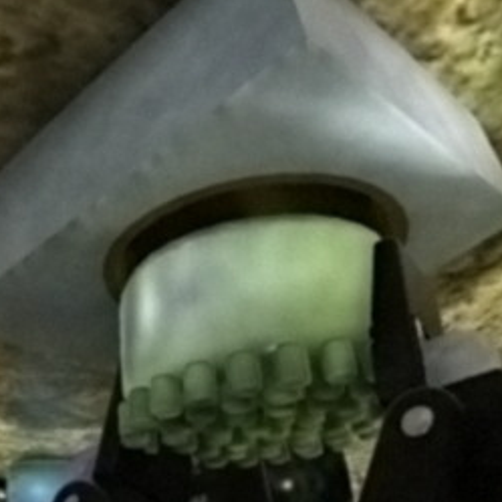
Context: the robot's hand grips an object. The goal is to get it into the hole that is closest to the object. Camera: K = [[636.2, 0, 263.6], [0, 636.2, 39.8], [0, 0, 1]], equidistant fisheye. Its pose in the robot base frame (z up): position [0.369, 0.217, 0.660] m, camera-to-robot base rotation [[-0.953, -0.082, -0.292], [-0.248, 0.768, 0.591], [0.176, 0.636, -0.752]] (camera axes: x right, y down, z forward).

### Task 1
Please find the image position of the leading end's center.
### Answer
(260,283)
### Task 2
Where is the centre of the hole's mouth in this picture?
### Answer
(259,268)
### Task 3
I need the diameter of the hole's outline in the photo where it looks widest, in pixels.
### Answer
283 px
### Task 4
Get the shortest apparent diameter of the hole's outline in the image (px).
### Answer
138 px
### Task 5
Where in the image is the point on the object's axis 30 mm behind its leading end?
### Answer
(282,411)
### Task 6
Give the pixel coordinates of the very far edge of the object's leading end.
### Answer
(270,333)
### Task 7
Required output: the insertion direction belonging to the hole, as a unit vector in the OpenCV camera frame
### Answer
[-0.18, -0.64, 0.75]
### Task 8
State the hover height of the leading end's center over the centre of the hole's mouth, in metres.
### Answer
0.0025 m
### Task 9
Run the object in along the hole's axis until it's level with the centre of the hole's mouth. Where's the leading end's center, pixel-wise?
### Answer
(258,274)
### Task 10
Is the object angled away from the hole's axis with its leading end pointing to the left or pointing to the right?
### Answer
Right
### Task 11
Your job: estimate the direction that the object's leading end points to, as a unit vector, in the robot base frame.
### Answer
[-0.03, -0.01, -1.00]
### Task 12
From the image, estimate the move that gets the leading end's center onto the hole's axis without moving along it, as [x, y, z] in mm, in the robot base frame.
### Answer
[0.4, -2.5, 0.0]
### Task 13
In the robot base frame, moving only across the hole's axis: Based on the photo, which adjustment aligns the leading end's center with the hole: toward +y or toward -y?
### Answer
-y
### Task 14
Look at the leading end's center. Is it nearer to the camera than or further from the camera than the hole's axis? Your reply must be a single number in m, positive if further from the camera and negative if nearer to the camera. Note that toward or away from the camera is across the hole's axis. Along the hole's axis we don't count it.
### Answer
0.0025
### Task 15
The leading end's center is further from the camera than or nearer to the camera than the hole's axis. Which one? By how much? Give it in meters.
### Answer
Further, 0.0025 m
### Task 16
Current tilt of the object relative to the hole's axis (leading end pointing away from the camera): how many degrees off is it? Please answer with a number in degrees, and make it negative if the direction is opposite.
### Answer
0
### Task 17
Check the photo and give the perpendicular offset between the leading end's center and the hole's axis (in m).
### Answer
0.0026 m
